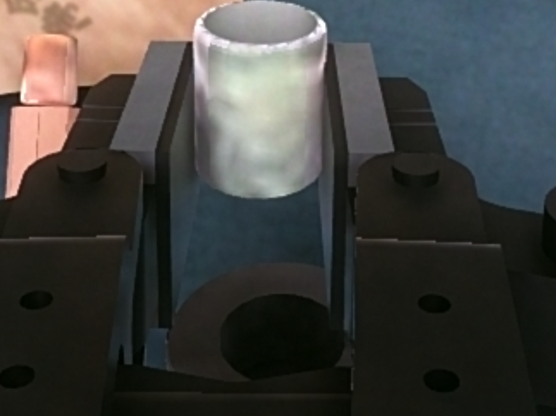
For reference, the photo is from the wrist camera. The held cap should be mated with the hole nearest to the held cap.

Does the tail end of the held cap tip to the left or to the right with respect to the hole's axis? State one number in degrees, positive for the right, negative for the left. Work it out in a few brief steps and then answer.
Leading end at [258, 168]
20 mm back along its center line: [260, 32]
If it were straight, that would be at [259, 39]
The difference has a component of 1.2 px to the right
At about 7.66 px/mm, that's 1.2 / 7.66 = 0.2 mm
Its tail end leans asin(0.2 / 20) = 1° that way, so its leading end points to the left
Answer: 1
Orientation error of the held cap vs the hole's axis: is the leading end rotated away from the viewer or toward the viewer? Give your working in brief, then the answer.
Leading end at [258, 168]
20 mm back along its center line: [260, 32]
If it were straight, that would be at [259, 39]
The difference has a component of 7.1 px away from the viewer
At about 3.66 px/mm, that's 7.1 / 3.66 = 1.9 mm
Its tail end leans asin(1.9 / 20) = 5° that way, so its leading end points toward the viewer
Answer: Toward
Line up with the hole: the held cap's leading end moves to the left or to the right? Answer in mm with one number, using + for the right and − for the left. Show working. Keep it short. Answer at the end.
Leading end at [258, 168], hole at [282, 337]
Gap along the axis ≈ 27.6 mm
Pushed straight in, it lands at [258, 326]
Its miss has a component of 23.6 px to the left
Scale that way ≈ 6.89 px/mm
Offset = 23.6 / 6.89 = 3.4 mm
Answer: 3.4
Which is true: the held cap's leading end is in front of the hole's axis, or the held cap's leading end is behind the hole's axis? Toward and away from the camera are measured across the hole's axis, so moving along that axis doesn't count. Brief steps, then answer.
Leading end at [258, 168], hole at [282, 337]
Gap along the axis ≈ 27.6 mm
Pushed straight in, it lands at [258, 326]
Its miss has a component of 10.9 px away from the viewer
Scale that way ≈ 4.94 px/mm
Offset = 10.9 / 4.94 = 2.2 mm
Answer: Behind
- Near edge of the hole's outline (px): [282, 385]
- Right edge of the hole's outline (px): [346, 337]
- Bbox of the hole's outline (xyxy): [218, 293, 345, 385]
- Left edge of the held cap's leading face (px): [194, 167]
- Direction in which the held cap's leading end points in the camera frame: [-0.02, 0.95, 0.30]
